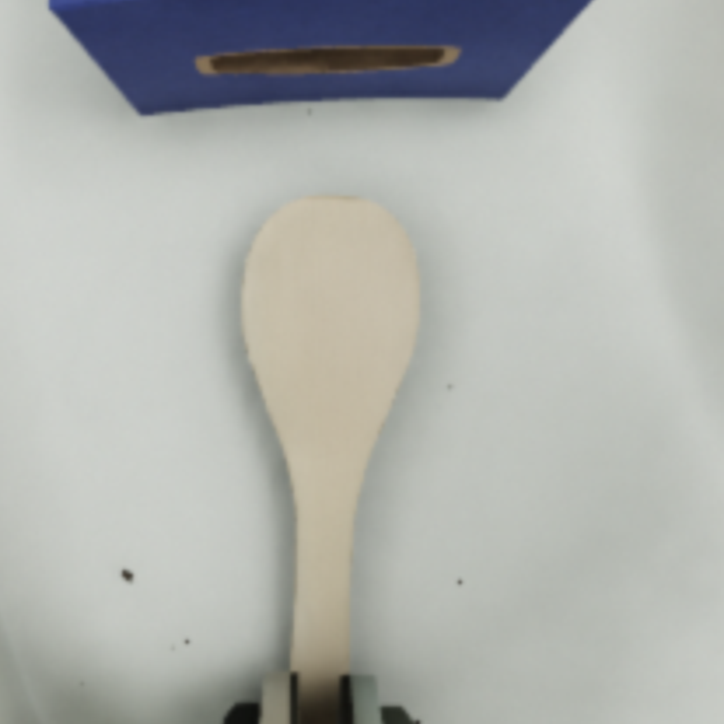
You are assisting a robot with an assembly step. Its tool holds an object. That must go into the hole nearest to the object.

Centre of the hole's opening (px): (327, 60)
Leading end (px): (335, 195)
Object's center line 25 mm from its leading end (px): (330, 344)
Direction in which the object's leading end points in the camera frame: [0.03, -0.98, -0.18]
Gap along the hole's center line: 19.7 mm
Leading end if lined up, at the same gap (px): (335, 180)
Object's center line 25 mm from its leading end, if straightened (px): (343, 344)
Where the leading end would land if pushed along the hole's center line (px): (328, 85)
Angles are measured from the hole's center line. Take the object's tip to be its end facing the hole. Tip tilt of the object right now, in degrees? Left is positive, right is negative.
-5°
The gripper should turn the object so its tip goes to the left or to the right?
So the tip goes to the left.
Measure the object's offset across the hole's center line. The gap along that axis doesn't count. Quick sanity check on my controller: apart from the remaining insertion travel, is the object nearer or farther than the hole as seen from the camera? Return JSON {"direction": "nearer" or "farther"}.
{"direction": "farther"}
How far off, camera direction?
11.7 mm too far from the camera.
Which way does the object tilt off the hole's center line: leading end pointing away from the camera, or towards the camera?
Towards
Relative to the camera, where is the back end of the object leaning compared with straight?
Away from the camera
